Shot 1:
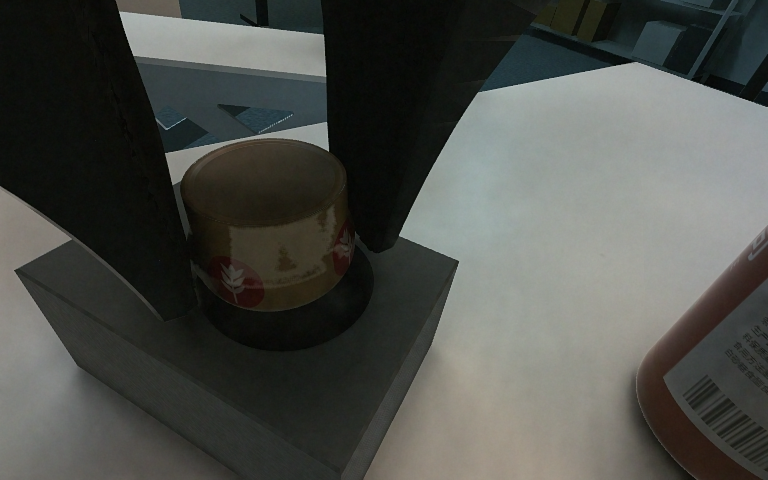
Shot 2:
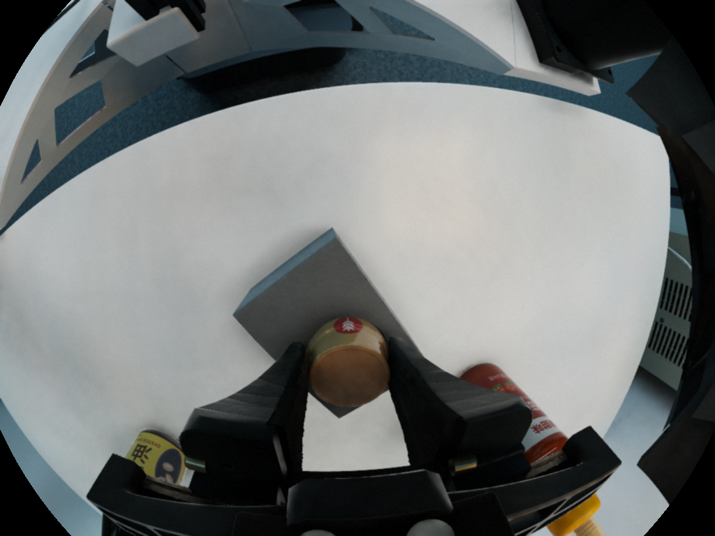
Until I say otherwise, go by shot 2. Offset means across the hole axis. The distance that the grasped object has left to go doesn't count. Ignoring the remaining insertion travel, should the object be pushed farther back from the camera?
Yes.
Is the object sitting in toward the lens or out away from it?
in
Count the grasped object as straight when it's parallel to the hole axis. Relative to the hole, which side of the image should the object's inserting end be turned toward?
Left
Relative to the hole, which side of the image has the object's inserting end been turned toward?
Right
